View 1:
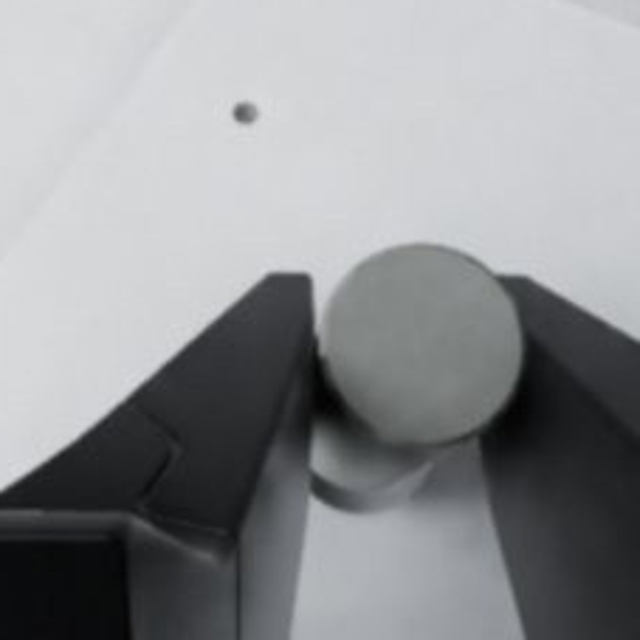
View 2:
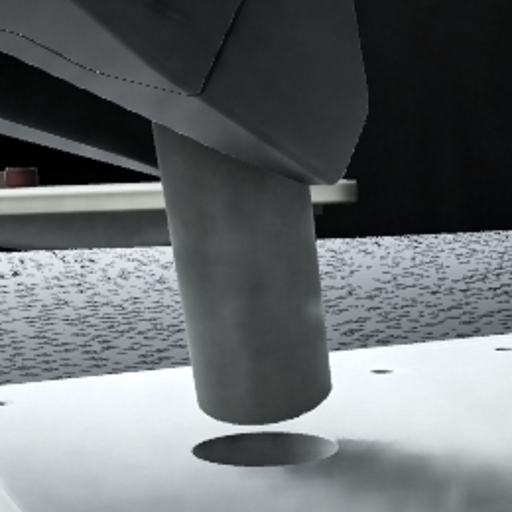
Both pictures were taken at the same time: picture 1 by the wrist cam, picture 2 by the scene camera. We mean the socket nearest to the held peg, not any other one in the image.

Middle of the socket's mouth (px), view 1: (362, 445)
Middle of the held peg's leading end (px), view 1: (361, 422)
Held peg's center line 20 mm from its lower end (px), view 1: (380, 398)
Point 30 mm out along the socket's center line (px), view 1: (366, 338)
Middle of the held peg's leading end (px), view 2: (264, 395)
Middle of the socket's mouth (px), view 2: (264, 447)
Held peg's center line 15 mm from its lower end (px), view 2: (248, 278)
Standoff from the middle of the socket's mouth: 6.2 mm
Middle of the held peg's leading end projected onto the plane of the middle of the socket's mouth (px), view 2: (266, 446)
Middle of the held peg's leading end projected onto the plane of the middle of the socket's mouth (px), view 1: (360, 441)
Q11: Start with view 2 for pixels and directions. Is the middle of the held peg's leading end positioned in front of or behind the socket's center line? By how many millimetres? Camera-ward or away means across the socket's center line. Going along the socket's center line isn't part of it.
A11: 0.5 mm behind
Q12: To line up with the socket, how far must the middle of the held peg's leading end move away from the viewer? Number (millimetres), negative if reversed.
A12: -0.5
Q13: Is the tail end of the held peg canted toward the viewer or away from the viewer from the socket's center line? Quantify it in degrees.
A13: 15° toward
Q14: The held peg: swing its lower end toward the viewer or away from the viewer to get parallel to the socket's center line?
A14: Toward
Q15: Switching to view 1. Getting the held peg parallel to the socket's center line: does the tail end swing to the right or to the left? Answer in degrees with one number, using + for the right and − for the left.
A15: -5
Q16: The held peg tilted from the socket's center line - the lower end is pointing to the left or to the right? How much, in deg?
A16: 5° left
